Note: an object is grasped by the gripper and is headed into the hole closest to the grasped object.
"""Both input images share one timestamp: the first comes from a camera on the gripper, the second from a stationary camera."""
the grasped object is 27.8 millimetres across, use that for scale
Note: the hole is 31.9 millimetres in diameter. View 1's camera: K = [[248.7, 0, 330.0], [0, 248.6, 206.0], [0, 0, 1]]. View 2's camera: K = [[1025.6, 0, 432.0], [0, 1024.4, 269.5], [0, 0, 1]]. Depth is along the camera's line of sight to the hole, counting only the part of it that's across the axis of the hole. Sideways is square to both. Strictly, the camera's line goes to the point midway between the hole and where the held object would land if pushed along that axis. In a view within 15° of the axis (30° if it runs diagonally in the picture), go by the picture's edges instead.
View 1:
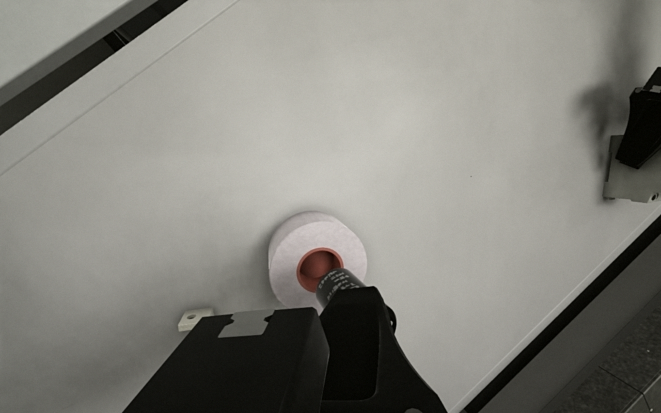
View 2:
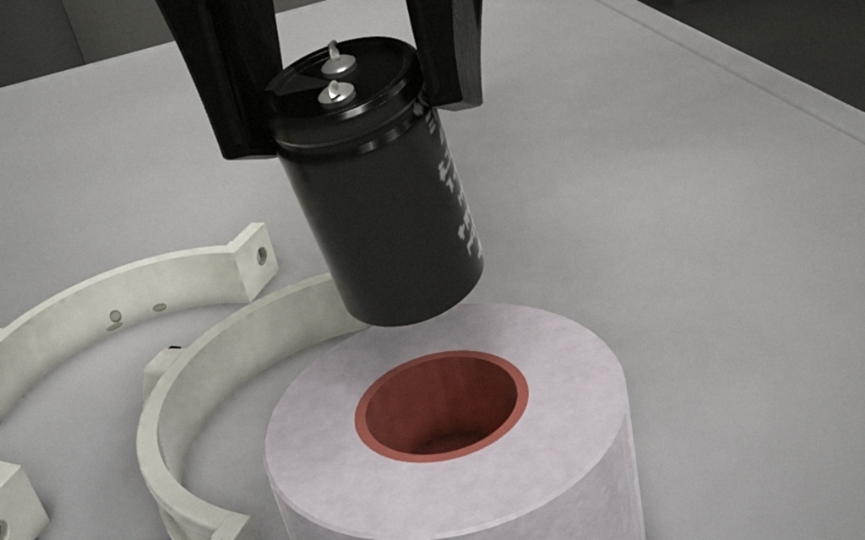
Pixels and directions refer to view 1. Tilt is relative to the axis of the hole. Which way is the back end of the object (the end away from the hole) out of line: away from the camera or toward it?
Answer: Away from the camera
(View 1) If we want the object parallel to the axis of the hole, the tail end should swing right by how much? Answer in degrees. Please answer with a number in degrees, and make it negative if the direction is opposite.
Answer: -7
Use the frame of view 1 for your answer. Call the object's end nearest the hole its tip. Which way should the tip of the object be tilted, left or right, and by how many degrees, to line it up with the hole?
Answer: Right, 7 degrees
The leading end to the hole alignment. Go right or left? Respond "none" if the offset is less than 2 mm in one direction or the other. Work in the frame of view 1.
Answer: left
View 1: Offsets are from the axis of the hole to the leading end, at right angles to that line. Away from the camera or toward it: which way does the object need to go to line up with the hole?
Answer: away
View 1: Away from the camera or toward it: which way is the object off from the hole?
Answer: toward
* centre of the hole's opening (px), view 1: (320, 270)
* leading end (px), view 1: (335, 287)
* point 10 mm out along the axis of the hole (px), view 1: (323, 276)
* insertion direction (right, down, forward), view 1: [-0.25, -0.18, 0.95]
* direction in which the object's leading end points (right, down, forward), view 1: [-0.40, -0.19, 0.90]
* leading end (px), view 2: (414, 280)
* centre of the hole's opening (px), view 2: (440, 402)
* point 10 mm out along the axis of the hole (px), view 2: (431, 363)
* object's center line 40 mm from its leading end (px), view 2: (344, 98)
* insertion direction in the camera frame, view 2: [0.19, 0.85, 0.49]
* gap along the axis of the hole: 31.8 mm
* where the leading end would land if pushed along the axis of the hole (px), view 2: (445, 412)
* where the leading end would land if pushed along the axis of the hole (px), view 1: (324, 267)
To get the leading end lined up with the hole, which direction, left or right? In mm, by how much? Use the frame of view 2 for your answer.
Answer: left, 0.5 mm
